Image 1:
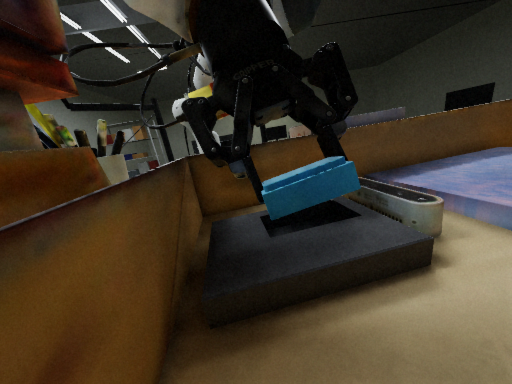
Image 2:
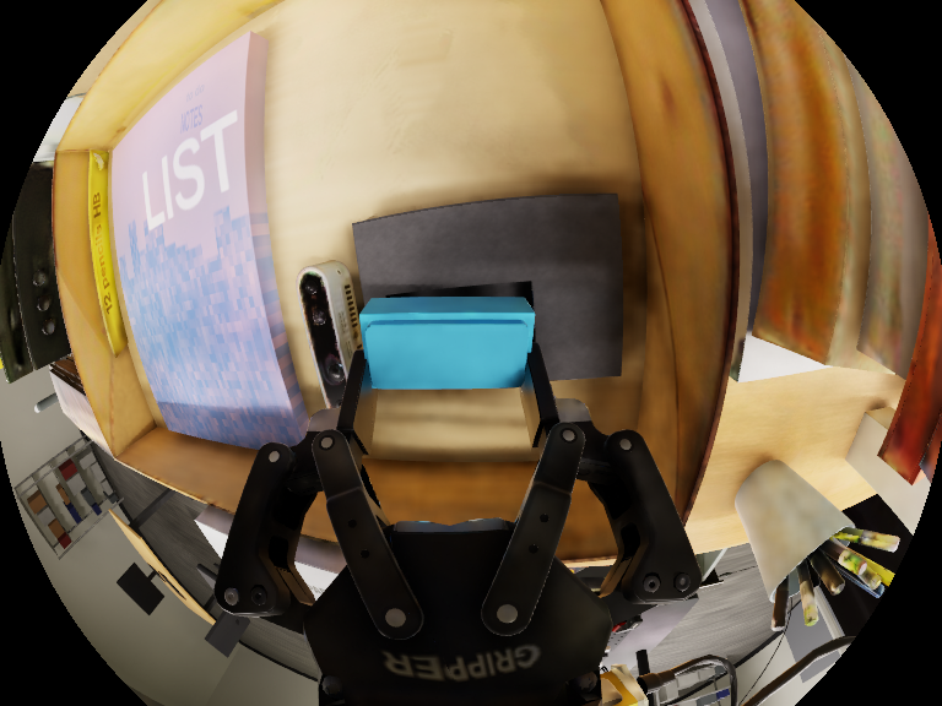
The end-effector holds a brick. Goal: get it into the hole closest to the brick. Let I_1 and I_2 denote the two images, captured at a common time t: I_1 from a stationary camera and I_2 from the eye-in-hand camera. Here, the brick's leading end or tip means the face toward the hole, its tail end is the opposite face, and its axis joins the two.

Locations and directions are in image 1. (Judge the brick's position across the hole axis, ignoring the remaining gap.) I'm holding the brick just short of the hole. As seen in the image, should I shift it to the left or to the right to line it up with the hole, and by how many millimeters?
To the left, 3.1 mm
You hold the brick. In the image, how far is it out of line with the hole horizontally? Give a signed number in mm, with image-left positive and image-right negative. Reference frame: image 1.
-3.1 mm
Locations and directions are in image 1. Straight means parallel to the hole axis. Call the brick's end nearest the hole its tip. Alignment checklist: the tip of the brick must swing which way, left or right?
left
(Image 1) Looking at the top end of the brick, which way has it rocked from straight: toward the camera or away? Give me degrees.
Away from the camera, 4°
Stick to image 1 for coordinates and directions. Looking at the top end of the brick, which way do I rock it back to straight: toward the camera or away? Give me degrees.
Toward the camera, 4°
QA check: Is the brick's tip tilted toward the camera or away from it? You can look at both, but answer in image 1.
The tip is tilted 4° toward the camera.
